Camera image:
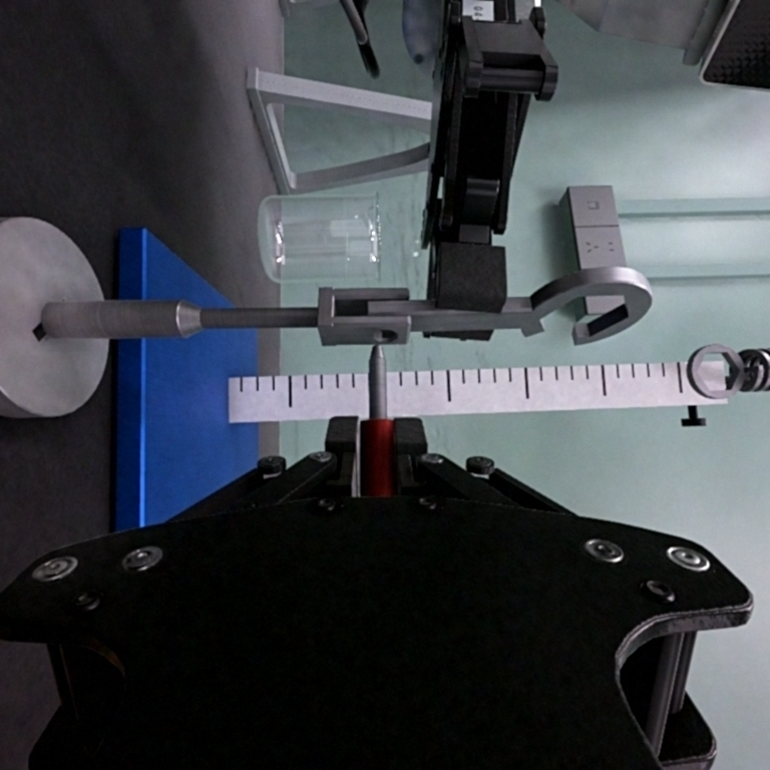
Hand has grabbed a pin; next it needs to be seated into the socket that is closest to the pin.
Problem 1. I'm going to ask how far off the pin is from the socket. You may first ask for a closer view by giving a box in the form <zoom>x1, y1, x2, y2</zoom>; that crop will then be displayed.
<zoom>310, 310, 460, 460</zoom>
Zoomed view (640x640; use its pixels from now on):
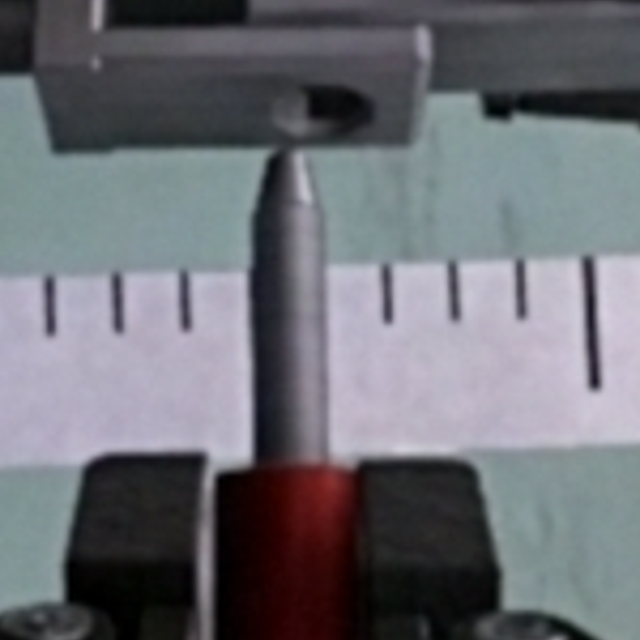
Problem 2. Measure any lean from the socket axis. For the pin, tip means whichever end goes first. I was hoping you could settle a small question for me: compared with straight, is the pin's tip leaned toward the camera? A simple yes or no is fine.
Yes
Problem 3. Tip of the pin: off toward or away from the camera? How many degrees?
Toward, 10.2°
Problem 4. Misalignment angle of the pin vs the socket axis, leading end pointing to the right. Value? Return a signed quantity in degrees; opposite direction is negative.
0.1
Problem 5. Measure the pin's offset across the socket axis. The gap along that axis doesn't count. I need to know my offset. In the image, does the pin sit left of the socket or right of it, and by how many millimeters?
Left of it, 2.5 mm
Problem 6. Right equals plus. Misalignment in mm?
-2.5 mm
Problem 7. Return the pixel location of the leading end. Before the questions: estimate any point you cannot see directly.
[286, 153]
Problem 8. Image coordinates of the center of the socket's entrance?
[323, 110]
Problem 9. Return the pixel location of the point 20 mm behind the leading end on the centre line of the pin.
[290, 449]
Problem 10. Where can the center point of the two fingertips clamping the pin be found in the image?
[283, 580]
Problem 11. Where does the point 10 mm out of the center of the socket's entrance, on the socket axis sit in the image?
[326, 243]
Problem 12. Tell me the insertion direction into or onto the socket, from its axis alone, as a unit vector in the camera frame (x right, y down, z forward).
[-0.02, -0.91, 0.40]
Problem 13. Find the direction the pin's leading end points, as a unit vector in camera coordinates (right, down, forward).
[-0.02, -0.97, 0.24]
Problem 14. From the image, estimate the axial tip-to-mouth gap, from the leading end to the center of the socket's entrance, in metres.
0.0033 m
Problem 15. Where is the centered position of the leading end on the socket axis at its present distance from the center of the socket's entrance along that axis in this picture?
[324, 153]
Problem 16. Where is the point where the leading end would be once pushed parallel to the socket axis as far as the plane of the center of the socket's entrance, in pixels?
[286, 110]
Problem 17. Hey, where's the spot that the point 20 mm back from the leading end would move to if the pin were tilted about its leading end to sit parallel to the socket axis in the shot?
[290, 434]
